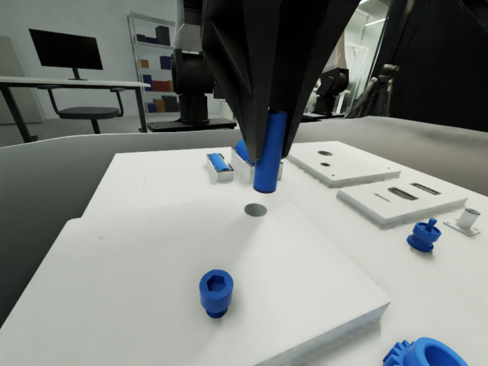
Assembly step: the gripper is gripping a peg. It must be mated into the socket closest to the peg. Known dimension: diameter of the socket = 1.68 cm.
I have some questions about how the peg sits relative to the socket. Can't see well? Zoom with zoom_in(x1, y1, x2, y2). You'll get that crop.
zoom_in(190, 90, 340, 240)
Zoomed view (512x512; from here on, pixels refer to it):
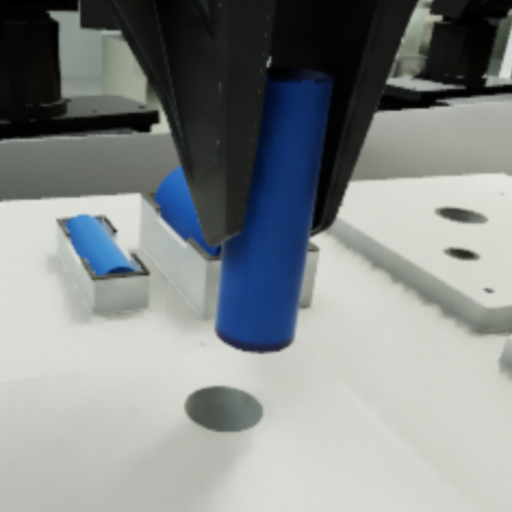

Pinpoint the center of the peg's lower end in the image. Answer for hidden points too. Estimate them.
(254, 334)

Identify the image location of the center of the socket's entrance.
(223, 407)

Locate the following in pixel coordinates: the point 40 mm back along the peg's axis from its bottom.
(278, 132)

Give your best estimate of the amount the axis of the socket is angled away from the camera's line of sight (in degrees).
55 deg

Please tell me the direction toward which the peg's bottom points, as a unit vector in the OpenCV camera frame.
[-0.06, 0.89, 0.46]

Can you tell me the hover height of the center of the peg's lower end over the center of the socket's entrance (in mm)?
18.7 mm

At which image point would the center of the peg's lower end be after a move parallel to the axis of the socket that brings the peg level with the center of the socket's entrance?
(245, 411)
